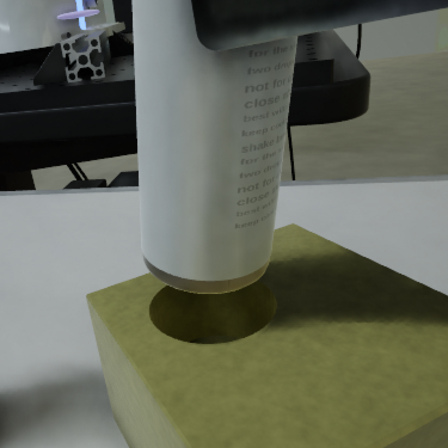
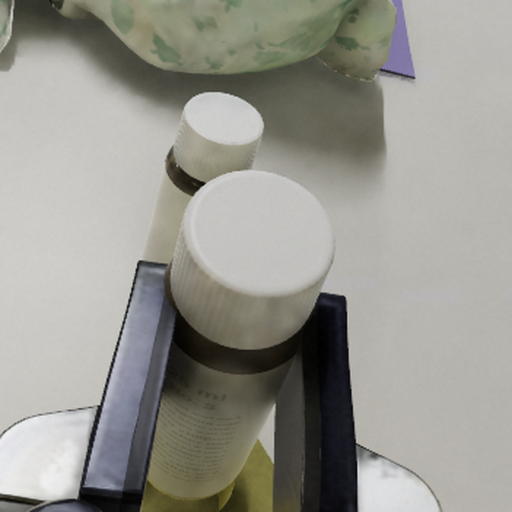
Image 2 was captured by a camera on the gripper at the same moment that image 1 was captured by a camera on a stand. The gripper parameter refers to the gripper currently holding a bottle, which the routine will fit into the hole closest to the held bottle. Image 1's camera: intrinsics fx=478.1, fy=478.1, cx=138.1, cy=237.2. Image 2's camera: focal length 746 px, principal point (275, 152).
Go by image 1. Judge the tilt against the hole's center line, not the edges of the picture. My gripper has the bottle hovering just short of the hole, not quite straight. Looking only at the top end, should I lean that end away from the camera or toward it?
Away from the camera.
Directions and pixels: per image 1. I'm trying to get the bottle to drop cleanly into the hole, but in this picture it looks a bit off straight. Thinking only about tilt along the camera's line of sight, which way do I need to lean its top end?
Away from the camera
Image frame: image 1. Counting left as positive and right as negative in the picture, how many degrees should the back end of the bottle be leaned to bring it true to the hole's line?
7°
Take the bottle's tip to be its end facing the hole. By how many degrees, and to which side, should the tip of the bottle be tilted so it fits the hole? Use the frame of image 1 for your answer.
7° to the right
